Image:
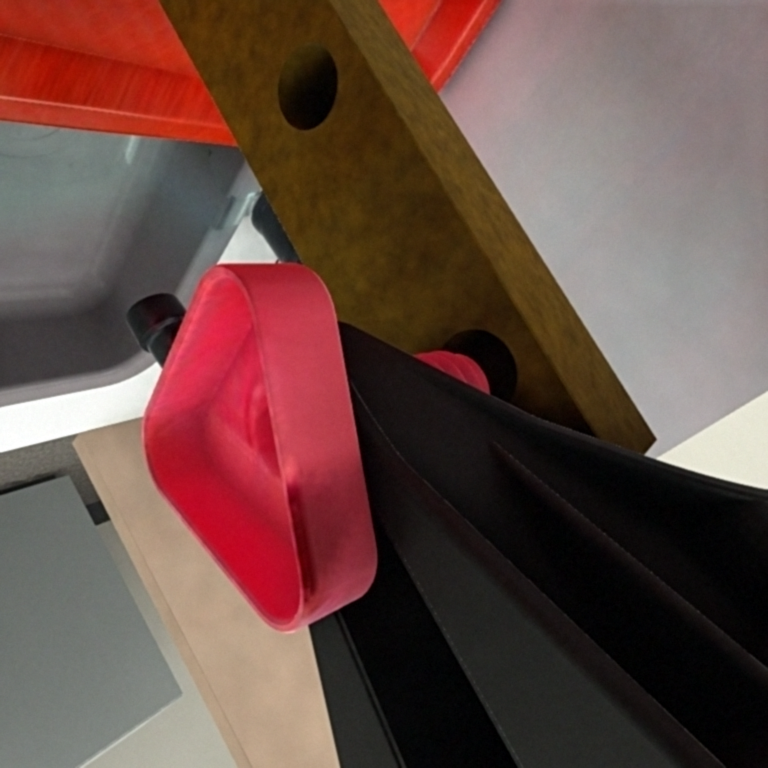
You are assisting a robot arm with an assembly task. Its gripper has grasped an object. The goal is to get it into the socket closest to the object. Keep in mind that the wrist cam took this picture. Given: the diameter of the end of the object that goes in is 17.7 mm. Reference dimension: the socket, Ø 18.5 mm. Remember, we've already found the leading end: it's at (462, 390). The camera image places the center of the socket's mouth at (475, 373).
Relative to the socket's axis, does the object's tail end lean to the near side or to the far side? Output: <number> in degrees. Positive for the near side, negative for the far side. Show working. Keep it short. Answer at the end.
If it were straight, the object would be seen about 30° from end-on
It's seen about 40° from end-on
Its tail end leans 40 - 30 = 10° to the far side, so its leading end points to the near side
So: -10

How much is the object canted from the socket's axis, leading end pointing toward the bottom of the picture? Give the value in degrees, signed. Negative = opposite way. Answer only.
4

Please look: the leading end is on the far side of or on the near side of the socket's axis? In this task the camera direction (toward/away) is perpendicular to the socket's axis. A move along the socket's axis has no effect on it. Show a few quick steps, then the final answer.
Leading end at (462, 390), socket at (475, 373)
Gap along the axis ≈ 3.3 mm
Pushed straight in, it lands at (469, 388)
Its miss has a component of 9.8 px to the far side
Scale that way ≈ 4.24 px/mm
Offset = 9.8 / 4.24 = 2.3 mm
So: far side

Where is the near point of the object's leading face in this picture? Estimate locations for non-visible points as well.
(491, 380)

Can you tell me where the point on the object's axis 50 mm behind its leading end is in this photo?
(249, 442)

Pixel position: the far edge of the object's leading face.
(436, 400)

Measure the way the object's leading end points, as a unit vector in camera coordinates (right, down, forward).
[0.72, -0.15, 0.68]

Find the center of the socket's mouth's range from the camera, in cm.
12.2 cm

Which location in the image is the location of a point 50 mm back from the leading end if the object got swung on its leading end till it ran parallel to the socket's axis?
(290, 454)

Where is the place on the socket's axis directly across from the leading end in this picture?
(467, 376)
